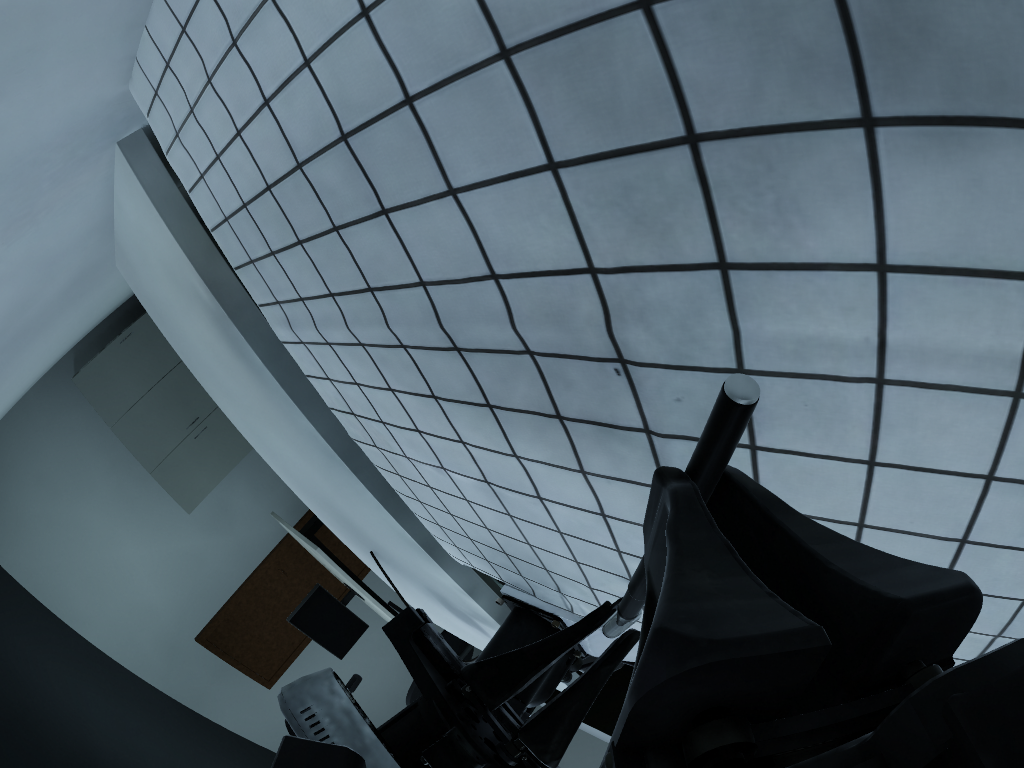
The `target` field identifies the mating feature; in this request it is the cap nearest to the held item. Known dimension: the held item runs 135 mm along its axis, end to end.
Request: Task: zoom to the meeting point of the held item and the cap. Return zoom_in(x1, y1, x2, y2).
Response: zoom_in(580, 570, 680, 670)
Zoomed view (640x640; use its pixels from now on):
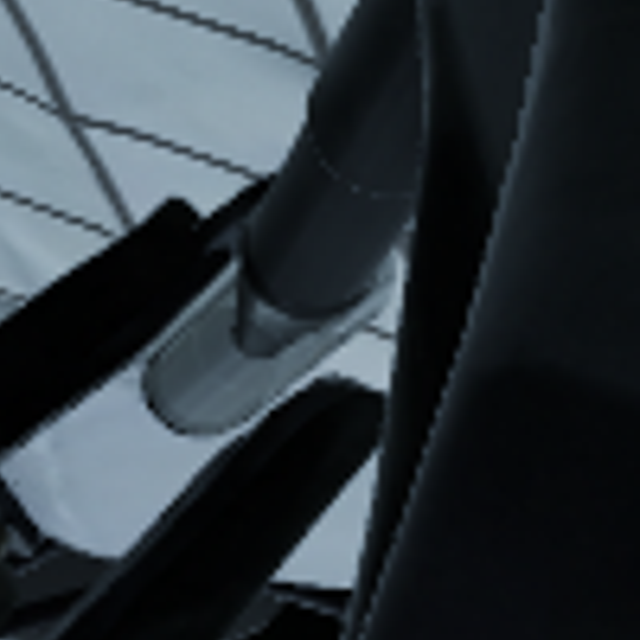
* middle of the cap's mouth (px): (325, 266)
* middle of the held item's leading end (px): (259, 336)
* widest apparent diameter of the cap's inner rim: 134 px
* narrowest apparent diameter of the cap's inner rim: 130 px
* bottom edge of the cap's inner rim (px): (331, 332)
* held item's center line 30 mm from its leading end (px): (362, 164)
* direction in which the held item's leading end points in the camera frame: [-0.01, 0.71, 0.70]
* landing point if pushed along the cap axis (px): (245, 349)
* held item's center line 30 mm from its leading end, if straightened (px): (374, 229)
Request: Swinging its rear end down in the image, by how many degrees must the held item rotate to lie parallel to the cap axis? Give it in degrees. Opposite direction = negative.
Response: 7
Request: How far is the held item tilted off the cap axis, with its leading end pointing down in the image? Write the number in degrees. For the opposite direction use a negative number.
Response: 7
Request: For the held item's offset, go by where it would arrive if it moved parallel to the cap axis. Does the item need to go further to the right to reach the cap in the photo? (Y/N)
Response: Y
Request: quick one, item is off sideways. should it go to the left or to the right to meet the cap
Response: to the right
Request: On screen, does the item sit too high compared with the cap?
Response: No
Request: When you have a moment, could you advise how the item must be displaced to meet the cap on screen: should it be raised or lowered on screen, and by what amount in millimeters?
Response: Raised, 5.3 mm
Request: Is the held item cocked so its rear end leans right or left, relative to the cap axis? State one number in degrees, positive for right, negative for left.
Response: 0
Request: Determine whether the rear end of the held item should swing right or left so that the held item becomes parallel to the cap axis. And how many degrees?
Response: 0°
